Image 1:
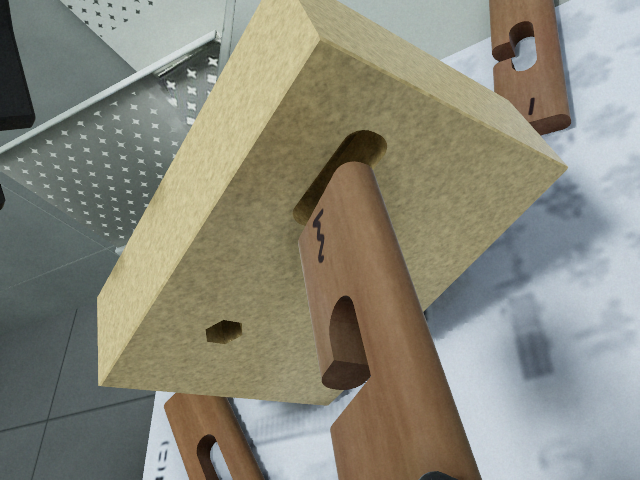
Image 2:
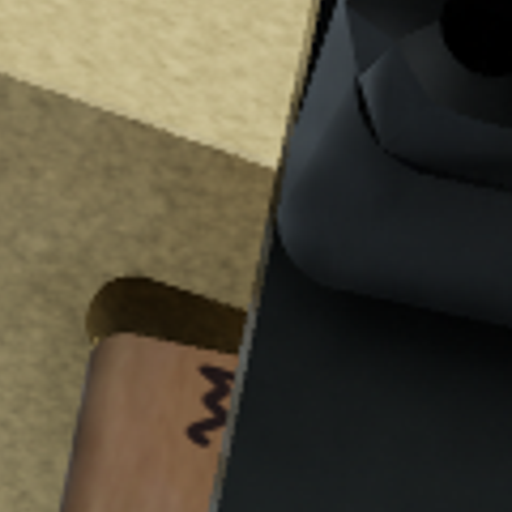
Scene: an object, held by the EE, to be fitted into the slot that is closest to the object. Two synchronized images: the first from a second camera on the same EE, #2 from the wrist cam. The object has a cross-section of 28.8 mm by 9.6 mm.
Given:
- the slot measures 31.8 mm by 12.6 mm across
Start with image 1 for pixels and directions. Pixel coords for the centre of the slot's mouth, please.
[338, 181]
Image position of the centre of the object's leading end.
[334, 210]
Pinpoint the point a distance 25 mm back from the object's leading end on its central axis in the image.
[354, 290]
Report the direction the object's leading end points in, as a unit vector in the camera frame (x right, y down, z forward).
[-0.14, -0.68, 0.72]
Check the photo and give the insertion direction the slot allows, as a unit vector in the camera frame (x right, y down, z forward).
[-0.27, -0.70, 0.67]
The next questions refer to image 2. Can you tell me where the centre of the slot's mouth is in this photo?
[226, 349]
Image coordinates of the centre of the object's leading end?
[222, 391]
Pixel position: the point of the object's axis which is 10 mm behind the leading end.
[216, 449]
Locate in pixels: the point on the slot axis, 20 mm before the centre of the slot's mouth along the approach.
[210, 481]
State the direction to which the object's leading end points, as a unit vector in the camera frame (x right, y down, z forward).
[0.08, -0.55, 0.83]
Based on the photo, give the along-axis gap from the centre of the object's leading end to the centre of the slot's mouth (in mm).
11.4 mm
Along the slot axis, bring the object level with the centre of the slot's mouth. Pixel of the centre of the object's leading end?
[231, 318]
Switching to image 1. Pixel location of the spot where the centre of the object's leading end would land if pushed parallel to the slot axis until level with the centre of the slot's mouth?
[321, 180]
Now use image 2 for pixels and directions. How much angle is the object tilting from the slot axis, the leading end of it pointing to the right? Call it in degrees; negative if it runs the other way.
0
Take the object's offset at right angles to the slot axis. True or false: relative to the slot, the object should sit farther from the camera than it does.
True
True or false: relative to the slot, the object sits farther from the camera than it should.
False
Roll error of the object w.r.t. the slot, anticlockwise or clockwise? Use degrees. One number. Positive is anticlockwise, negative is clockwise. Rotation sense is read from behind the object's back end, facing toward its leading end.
9
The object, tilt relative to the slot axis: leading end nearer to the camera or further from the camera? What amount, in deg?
further, 8°
